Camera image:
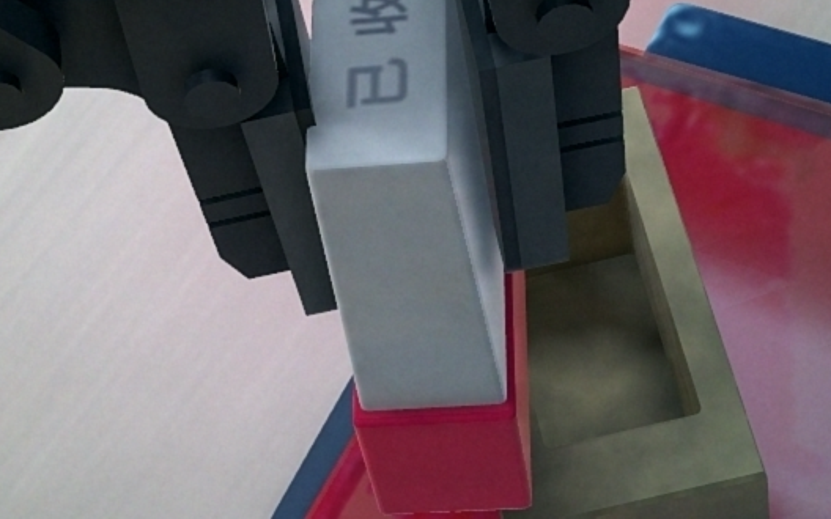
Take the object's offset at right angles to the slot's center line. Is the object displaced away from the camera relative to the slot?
No

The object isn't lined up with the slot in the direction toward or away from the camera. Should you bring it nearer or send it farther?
Farther

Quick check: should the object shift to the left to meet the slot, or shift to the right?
It should shift to the right.

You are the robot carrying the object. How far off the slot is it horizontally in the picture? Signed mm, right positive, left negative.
-17.3 mm

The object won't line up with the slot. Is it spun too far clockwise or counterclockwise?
It's spun 11° too far clockwise.

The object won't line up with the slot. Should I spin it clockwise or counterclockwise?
Spin it 11° counterclockwise.
